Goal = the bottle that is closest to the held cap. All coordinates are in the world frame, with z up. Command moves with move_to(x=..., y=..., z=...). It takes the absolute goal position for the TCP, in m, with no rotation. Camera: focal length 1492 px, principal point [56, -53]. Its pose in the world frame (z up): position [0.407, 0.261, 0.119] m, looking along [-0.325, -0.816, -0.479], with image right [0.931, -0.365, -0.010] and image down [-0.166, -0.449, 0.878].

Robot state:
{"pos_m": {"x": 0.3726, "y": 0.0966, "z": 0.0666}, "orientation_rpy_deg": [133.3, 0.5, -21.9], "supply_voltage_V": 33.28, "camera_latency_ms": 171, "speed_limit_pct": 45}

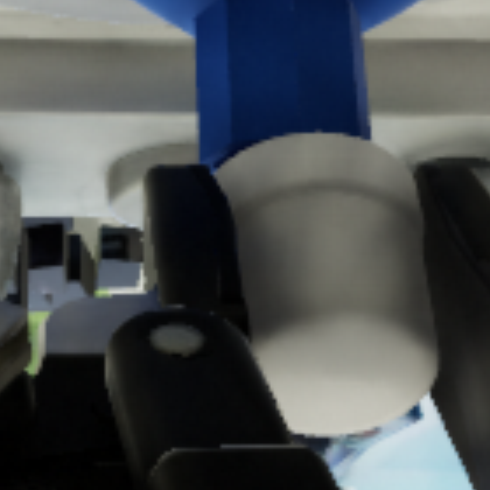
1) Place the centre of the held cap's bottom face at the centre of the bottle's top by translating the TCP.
move_to(x=0.3707, y=0.0972, z=0.0613)
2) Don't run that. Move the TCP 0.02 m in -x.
move_to(x=0.3526, y=0.0966, z=0.0666)
